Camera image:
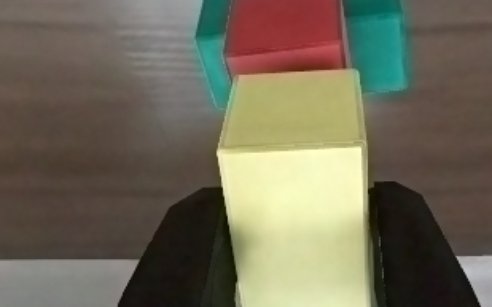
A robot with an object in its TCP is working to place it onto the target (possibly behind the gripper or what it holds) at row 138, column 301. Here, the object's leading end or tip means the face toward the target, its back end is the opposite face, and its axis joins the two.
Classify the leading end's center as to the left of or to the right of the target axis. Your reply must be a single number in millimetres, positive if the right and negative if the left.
0.7
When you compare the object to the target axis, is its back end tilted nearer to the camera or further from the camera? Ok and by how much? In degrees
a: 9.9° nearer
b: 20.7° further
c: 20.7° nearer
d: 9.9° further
a
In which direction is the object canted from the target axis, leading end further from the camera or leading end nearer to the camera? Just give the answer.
further
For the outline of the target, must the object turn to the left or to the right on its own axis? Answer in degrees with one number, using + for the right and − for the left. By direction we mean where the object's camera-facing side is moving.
-5.3
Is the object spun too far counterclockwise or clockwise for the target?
Clockwise
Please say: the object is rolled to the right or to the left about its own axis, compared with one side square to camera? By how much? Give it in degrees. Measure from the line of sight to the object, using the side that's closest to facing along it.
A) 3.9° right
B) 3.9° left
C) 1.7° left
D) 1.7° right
B
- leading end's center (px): (303, 177)
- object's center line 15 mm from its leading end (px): (303, 220)
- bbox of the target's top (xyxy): [219, 39, 368, 215]
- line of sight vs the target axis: 45.7°
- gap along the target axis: 13.5 mm
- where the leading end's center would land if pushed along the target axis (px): (304, 138)
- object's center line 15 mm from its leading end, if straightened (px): (303, 227)
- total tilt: 9.9°
